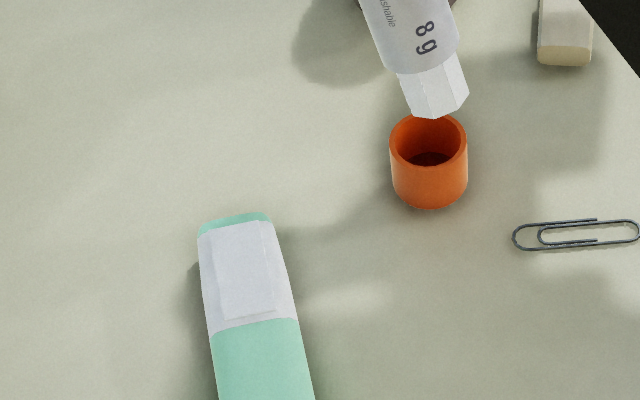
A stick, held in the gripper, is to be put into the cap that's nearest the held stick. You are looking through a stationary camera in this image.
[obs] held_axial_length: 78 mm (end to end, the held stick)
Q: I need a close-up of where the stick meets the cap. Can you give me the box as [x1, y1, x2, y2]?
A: [300, 0, 570, 270]
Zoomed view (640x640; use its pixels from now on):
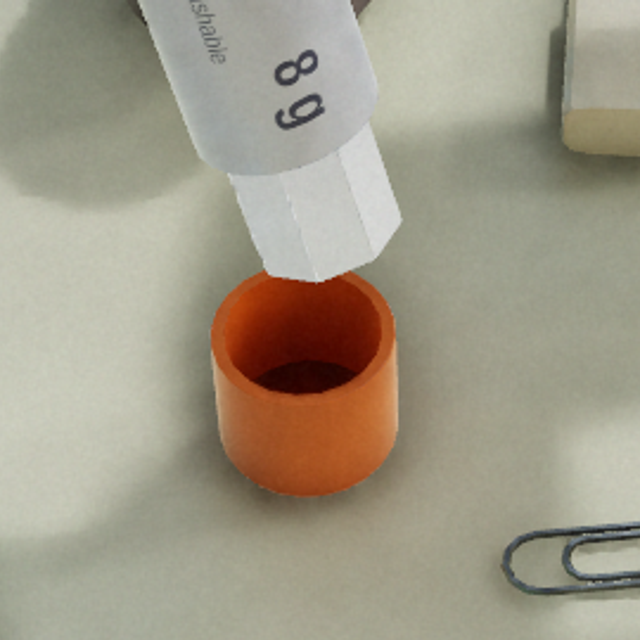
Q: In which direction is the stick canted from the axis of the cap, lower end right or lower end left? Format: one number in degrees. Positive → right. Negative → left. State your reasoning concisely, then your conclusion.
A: Lower end at [327, 232]
20 mm back along its center line: [276, 89]
If it were straight, that would be at [321, 107]
The difference has a component of 43.6 px left
At about 9.53 px/mm, that's 43.6 / 9.53 = 4.6 mm
Its top leans asin(4.6 / 20) = 13° that way, so its lower end points right
Answer: 13
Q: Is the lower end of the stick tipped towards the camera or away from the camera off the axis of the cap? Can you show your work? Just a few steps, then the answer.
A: Lower end at [327, 232]
20 mm back along its center line: [276, 89]
If it were straight, that would be at [321, 107]
The difference has a component of 26.3 px away from the camera
At about 6.95 px/mm, that's 26.3 / 6.95 = 3.8 mm
Its top leans asin(3.8 / 20) = 11° that way, so its lower end points towards the camera
Answer: towards
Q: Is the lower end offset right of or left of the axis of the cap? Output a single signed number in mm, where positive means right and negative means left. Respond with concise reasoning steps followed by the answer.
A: Lower end at [327, 232], cap at [302, 332]
Gap along the axis ≈ 19.4 mm
Pushed straight in, it lands at [333, 342]
Its miss has a component of 29.8 px right
Scale that way ≈ 8.68 px/mm
Offset = 29.8 / 8.68 = 3.4 mm
Answer: 3.4
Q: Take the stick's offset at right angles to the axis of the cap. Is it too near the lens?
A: Yes
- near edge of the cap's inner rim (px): [306, 395]
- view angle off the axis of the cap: 39 degrees
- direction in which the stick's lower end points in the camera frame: [0.33, 0.70, 0.63]
